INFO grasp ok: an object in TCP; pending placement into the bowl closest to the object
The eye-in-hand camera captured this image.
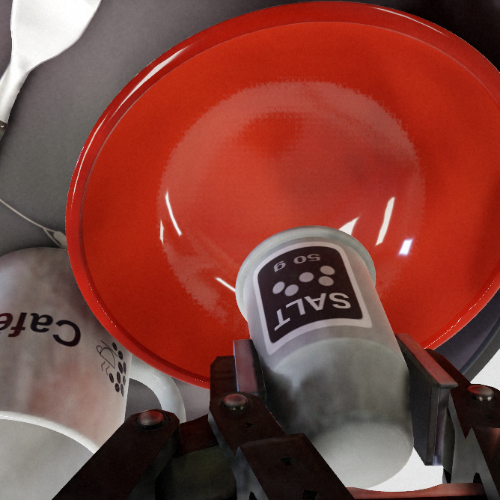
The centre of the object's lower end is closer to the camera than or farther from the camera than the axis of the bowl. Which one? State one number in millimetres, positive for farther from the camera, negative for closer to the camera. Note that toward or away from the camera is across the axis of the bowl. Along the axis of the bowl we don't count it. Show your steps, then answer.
Leading end at (304, 283), bowl at (296, 253)
Gap along the axis ≈ 15.4 mm
Pushed straight in, it lands at (297, 255)
Its miss has a component of 2.8 px farther from the camera
Scale that way ≈ 2.22 px/mm
Offset = 2.8 / 2.22 = 1.3 mm
=> 1.3

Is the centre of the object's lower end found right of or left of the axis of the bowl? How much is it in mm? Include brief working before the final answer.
Leading end at (304, 283), bowl at (296, 253)
Gap along the axis ≈ 15.4 mm
Pushed straight in, it lands at (297, 255)
Its miss has a component of 1.0 px right
Scale that way ≈ 2.85 px/mm
Offset = 1.0 / 2.85 = 0.4 mm
=> 0.4 mm right

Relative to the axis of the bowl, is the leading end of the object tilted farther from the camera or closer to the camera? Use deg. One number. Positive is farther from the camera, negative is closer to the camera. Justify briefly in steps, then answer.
If it were straight, the object would be seen about 41° from end-on
It's seen about 36° from end-on
Its back end leans 41 - 36 = 5° closer to the camera, so its leading end points farther from the camera
=> 5

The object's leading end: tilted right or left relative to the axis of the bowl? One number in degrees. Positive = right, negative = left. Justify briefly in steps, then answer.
Leading end at (304, 283)
50 mm back along its center line: (335, 392)
If it were straight, that would be at (331, 404)
The difference has a component of 5.6 px right
At about 3.85 px/mm, that's 5.6 / 3.85 = 1.5 mm
Its back end leans asin(1.5 / 50) = 2° that way, so its leading end points left
=> -2
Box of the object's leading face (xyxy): [235, 223, 372, 336]
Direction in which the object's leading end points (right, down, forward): [-0.03, -0.58, 0.82]
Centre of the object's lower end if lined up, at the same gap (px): (302, 281)
